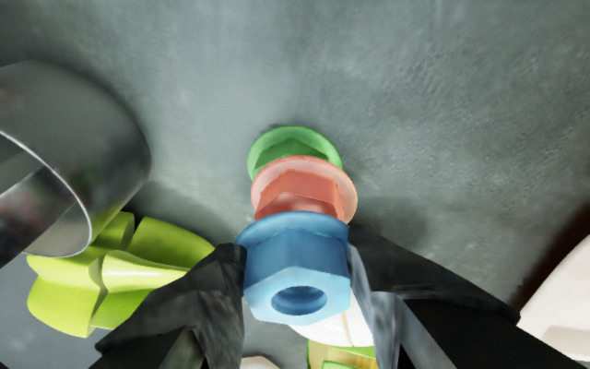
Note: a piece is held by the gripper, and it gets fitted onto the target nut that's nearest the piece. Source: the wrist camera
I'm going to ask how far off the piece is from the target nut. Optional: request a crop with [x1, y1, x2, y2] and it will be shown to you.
[180, 159, 390, 369]
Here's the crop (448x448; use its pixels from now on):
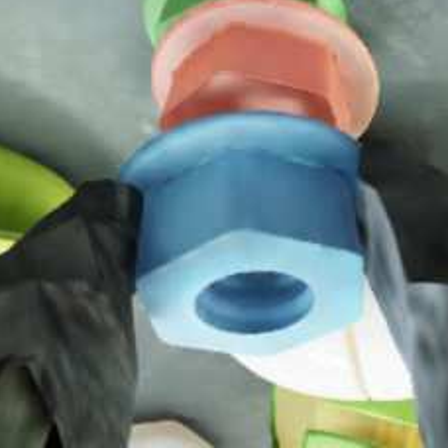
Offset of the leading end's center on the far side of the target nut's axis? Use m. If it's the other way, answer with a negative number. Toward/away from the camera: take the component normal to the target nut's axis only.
+0.002
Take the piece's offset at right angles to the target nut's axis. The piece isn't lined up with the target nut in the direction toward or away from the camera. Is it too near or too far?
Too far
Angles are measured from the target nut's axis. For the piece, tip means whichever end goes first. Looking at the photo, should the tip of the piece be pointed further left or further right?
It should be pointed further right.
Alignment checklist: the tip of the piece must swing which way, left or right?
right
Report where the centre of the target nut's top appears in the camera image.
(252, 148)
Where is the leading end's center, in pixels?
(248, 204)
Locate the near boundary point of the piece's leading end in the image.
(263, 105)
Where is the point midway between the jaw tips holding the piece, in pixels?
(245, 197)
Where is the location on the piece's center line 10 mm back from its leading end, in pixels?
(252, 277)
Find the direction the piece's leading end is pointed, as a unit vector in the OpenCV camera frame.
[-0.05, -0.62, 0.78]
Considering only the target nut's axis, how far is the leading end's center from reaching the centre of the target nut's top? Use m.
0.008 m
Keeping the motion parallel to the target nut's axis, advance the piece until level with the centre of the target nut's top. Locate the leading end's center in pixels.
(255, 156)
